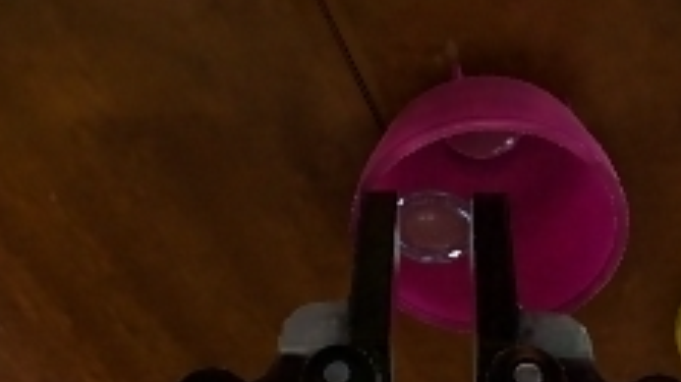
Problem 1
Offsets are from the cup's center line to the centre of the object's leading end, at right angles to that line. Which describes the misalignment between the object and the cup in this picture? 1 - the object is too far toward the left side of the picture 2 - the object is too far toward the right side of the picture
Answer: 1
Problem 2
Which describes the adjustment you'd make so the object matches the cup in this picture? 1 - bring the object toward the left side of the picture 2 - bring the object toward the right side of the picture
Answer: 2
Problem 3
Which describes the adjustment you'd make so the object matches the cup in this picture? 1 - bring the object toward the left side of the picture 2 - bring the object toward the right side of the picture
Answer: 2
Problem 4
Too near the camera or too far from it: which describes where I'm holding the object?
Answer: Too near the camera.
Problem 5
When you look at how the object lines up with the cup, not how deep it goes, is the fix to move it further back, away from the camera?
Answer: Yes
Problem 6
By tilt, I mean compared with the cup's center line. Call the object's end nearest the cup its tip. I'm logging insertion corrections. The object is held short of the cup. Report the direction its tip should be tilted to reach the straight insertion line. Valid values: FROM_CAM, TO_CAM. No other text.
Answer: FROM_CAM
